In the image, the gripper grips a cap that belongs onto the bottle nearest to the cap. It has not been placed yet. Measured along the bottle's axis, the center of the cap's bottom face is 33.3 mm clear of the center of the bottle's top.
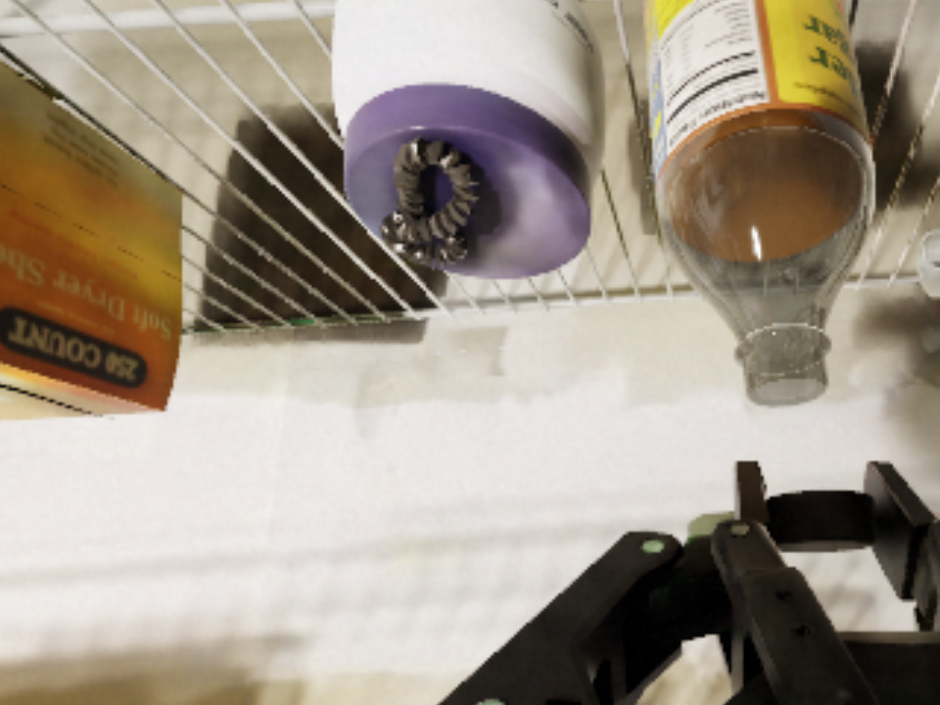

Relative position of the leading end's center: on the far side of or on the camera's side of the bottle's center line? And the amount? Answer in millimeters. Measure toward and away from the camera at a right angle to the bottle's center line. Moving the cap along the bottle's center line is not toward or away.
Hard to tell from this view: somewhere between 8.0 mm to the camera's side and 3.0 mm to the far side. I'd look again from closer, or from another side.
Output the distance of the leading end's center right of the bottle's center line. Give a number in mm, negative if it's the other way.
5.4
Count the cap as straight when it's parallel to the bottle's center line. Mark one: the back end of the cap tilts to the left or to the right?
left
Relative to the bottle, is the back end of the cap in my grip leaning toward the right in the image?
No
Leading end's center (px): [817, 500]
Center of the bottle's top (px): [786, 394]
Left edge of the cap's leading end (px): [762, 502]
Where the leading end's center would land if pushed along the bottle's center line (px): [804, 386]
